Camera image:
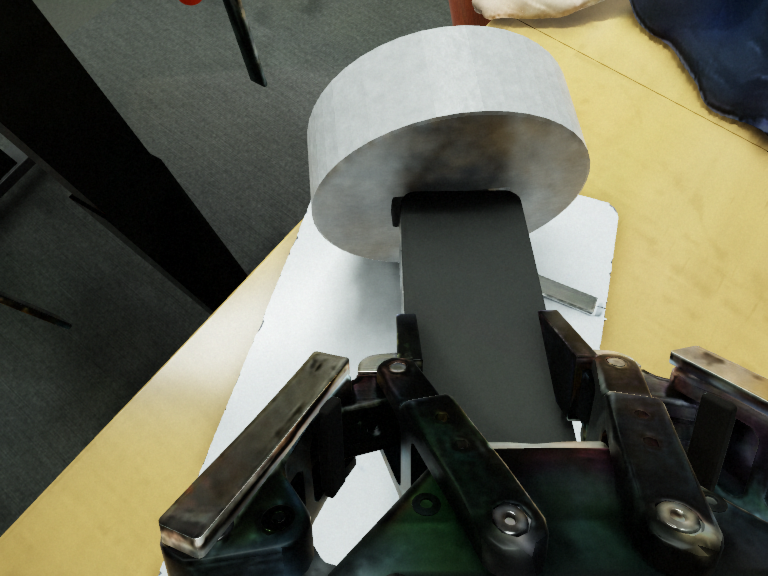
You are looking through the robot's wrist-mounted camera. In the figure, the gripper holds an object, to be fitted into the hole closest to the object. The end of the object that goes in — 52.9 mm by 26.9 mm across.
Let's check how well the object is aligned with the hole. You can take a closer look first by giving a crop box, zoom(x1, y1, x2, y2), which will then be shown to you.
zoom(280, 90, 640, 450)
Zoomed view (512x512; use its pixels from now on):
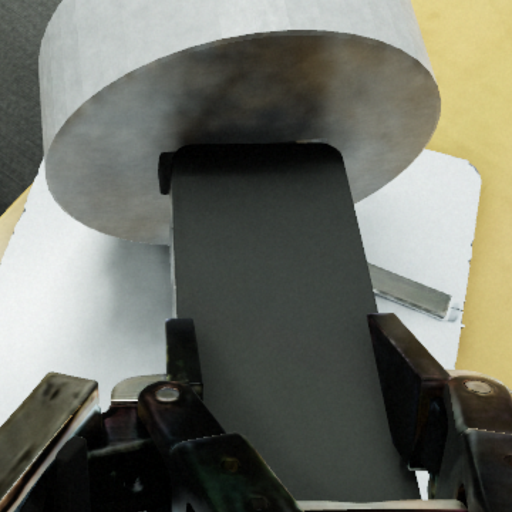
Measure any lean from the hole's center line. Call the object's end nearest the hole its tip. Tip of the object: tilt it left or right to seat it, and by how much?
Left by 3°
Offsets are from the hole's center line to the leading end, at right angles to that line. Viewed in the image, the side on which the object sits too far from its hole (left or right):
Right
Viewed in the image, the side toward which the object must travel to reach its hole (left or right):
Left
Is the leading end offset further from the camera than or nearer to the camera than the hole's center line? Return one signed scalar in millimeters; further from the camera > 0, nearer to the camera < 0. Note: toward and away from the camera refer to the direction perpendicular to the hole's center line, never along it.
-6
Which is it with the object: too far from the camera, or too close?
Too close to the camera, 6 mm.
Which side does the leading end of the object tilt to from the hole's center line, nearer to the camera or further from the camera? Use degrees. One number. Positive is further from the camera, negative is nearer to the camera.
13
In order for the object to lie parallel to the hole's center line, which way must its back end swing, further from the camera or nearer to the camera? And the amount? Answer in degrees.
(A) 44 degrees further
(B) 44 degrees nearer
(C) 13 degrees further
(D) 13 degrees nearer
C
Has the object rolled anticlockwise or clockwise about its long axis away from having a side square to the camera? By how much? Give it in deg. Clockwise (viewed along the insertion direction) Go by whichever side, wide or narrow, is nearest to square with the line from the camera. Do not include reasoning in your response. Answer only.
12 degrees clockwise
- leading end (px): [250, 170]
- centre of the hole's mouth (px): [238, 168]
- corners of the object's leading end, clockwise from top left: [179, 142], [331, 140], [313, 195], [176, 197]
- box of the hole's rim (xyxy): [156, 137, 329, 195]
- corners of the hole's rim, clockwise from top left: [158, 152], [329, 137], [308, 181], [156, 195]
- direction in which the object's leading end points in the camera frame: [-0.01, -0.85, 0.53]
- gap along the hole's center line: 5 mm
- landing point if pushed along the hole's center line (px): [247, 157]
